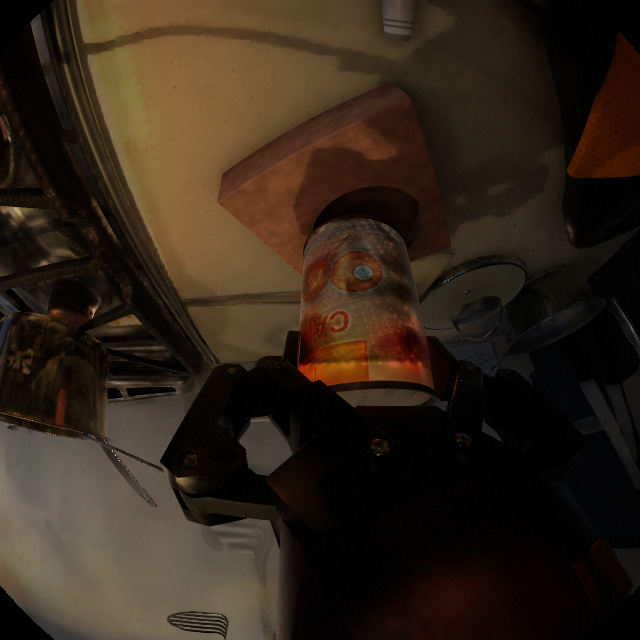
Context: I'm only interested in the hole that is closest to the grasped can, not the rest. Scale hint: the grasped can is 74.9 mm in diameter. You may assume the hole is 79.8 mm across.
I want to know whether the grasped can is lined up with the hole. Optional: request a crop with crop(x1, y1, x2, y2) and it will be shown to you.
crop(230, 120, 530, 420)
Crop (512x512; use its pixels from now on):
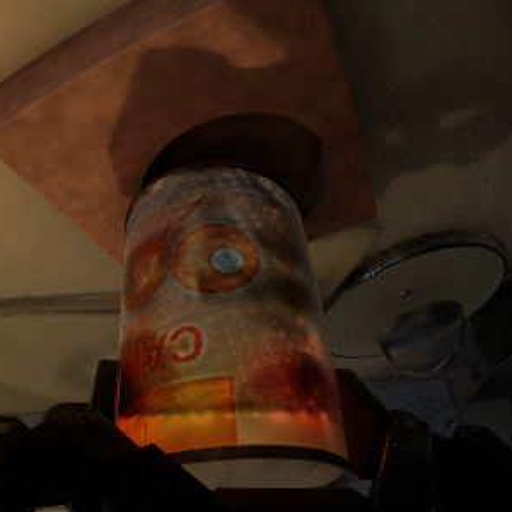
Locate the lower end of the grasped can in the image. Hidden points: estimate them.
(214, 230)
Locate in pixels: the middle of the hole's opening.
(237, 190)
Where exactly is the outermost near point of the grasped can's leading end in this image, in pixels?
(192, 162)
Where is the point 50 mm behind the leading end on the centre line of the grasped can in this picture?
(222, 330)
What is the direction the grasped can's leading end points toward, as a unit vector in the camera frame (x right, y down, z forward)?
[0.01, -0.85, 0.52]
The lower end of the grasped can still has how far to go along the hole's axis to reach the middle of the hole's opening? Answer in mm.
8.1 mm
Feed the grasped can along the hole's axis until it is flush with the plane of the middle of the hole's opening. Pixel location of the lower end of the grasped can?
(210, 216)
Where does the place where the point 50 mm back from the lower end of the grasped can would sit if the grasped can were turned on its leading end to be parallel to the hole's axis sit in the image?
(240, 334)
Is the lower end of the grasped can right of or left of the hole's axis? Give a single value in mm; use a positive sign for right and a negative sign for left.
-14.2
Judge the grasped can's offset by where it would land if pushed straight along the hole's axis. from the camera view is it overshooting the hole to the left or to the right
to the left
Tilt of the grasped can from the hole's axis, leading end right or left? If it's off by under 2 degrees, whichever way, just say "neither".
right
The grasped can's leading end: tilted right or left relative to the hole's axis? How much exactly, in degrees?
right, 6 degrees
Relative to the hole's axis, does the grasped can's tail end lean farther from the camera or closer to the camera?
closer
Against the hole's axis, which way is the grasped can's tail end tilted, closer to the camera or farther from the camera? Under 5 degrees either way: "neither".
closer
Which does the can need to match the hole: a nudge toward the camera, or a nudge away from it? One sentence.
It needs a nudge toward the camera.
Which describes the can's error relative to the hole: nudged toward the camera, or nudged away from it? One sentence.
It's nudged away from the camera.
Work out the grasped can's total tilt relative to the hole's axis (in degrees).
9 degrees
